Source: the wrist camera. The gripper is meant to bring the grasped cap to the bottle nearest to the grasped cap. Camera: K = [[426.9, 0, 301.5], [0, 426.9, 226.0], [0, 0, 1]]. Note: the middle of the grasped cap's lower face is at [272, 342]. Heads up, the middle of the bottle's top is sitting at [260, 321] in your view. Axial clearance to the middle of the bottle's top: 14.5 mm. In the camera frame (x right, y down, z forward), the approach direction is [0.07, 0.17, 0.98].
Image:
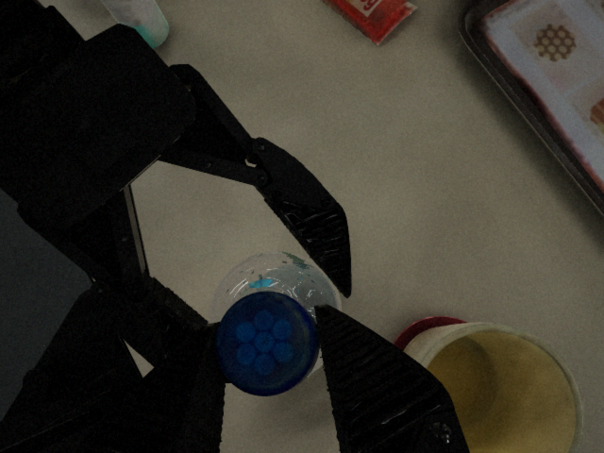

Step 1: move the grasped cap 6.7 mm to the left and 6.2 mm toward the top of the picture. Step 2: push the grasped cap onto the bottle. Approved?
Not yet. Swing the grasped cap's back end 6° toward the bottom of the picture, pivoting on its leading end. Then make that move, and guide it straight on.
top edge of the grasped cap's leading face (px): [274, 295]
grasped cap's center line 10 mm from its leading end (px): [267, 342]
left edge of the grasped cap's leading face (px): [226, 342]
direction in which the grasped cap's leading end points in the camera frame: [0.09, 0.27, 0.96]
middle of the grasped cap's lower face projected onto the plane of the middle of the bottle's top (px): [278, 338]
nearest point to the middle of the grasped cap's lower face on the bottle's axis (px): [253, 323]
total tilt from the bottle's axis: 6°
